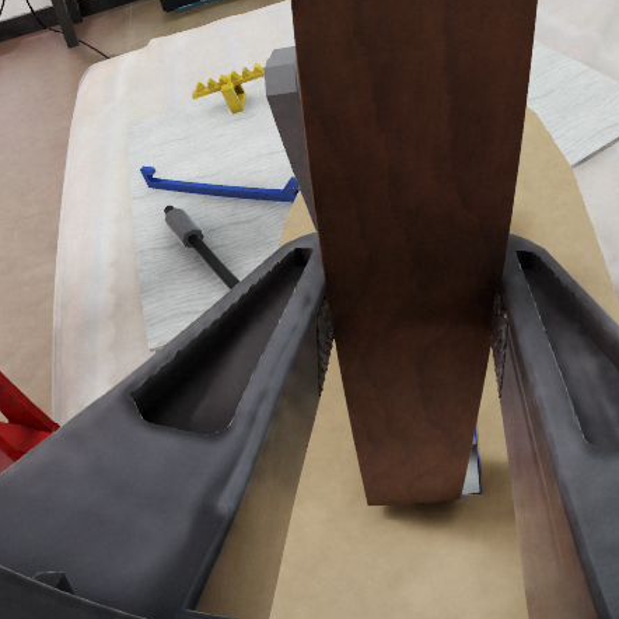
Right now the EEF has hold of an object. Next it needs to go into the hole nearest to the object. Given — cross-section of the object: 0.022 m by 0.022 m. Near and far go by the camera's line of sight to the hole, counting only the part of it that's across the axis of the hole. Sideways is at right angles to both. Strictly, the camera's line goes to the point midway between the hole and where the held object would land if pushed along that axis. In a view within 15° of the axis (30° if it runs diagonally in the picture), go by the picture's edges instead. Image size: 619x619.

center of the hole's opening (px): [431, 449]
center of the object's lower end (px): [410, 468]
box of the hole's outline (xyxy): [383, 398, 482, 501]
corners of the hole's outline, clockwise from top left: [387, 408], [474, 398], [482, 492], [383, 501]
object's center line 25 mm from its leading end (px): [409, 435]
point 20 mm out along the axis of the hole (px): [414, 415]
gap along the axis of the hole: 4.3 mm
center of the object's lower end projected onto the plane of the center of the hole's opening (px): [414, 474]
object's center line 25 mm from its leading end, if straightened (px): [384, 425]
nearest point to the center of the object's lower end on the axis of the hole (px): [428, 442]
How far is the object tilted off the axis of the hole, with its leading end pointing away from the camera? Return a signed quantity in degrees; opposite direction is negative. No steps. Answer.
12
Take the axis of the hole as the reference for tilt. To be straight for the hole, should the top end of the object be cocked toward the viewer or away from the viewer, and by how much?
Away from the viewer, 12°
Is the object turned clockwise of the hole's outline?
No.
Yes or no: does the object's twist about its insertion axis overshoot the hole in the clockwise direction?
No
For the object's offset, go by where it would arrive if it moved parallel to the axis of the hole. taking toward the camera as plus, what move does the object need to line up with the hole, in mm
-5.3 mm
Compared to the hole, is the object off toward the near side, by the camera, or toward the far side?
Toward the near side, 5.3 mm.
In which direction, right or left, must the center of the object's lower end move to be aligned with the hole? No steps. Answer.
right
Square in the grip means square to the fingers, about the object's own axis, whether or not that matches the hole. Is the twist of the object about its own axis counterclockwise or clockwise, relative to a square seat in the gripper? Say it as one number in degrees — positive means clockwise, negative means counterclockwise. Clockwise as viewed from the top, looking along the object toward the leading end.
-7
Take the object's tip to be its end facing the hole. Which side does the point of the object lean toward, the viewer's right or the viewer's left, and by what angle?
The viewer's left, 9°
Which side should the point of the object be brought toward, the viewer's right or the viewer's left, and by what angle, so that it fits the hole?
The viewer's right, 9°
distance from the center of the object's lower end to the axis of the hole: 9.0 mm
